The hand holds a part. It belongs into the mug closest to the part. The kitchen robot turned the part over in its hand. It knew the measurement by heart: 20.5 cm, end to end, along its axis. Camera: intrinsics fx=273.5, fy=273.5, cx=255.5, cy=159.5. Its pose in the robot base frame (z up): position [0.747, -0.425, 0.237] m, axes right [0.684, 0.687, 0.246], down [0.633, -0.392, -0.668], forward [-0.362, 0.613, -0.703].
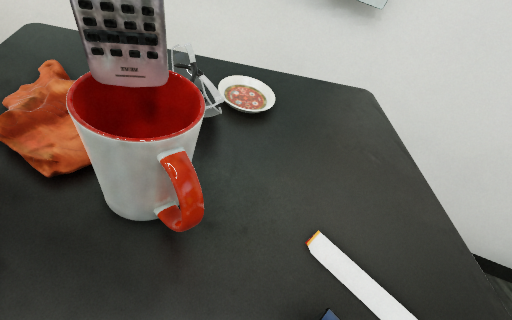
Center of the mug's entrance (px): [141, 96]
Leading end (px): [134, 82]
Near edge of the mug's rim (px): [144, 138]
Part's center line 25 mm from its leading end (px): [128, 48]
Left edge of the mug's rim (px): [71, 95]
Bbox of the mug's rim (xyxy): [71, 64, 201, 137]
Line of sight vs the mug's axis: 54 deg
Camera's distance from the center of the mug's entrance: 21.4 cm
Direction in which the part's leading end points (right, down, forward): [-0.17, 0.66, 0.73]
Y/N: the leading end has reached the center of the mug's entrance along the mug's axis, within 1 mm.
No
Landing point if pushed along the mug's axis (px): [134, 89]
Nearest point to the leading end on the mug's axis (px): [141, 90]
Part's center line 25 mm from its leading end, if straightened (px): [131, 48]
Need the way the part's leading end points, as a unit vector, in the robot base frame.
[0.04, 0.07, -1.00]
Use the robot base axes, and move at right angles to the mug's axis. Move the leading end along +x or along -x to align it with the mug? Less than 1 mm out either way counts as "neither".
+x
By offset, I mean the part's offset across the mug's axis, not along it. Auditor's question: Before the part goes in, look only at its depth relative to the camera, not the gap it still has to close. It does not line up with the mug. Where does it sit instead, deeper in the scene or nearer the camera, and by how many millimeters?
Deeper in the scene, 8.6 mm
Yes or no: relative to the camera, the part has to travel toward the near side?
Yes
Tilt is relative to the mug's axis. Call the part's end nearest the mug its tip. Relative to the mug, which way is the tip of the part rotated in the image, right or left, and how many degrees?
Right, 4 degrees
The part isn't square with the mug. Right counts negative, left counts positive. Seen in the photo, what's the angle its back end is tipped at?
4°
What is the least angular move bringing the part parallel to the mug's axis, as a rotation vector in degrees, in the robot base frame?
[-4, 2, 0]
